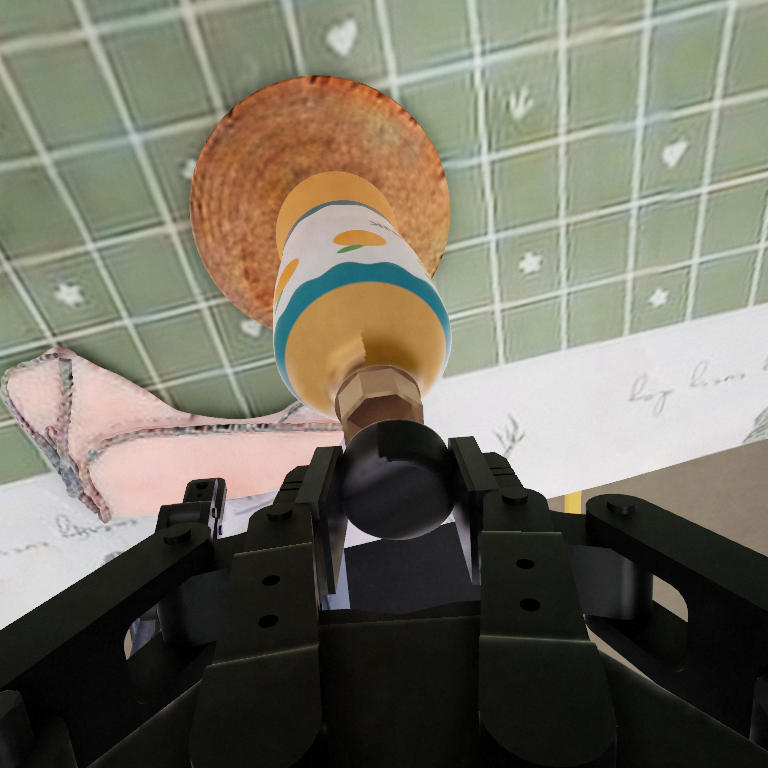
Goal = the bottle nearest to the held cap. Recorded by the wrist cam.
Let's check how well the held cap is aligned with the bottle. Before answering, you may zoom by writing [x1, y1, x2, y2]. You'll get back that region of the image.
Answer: [290, 350, 470, 530]
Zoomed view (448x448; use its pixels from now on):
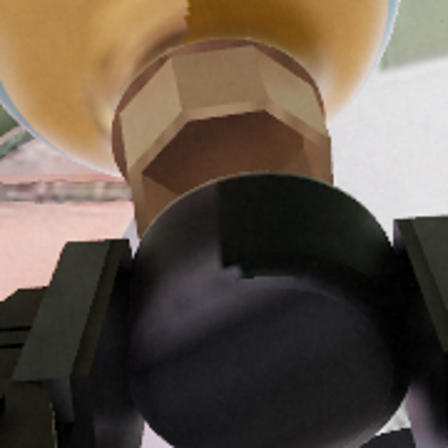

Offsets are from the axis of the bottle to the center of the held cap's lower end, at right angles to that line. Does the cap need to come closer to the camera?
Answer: Yes.

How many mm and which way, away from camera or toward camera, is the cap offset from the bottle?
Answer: 7.9 mm away from the camera.

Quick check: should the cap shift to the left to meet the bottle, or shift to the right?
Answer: It should shift to the left.

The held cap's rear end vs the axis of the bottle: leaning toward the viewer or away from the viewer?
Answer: toward

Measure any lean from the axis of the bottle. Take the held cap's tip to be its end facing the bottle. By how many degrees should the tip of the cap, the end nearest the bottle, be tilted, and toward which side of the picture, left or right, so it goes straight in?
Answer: 6° to the left

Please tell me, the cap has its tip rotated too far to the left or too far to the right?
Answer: Too far to the right.
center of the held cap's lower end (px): [262, 270]
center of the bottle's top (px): [232, 190]
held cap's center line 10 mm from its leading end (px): [267, 330]
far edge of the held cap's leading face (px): [285, 365]
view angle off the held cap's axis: 39°
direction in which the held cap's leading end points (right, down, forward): [-0.03, -0.52, 0.85]
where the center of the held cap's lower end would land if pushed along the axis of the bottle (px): [255, 240]
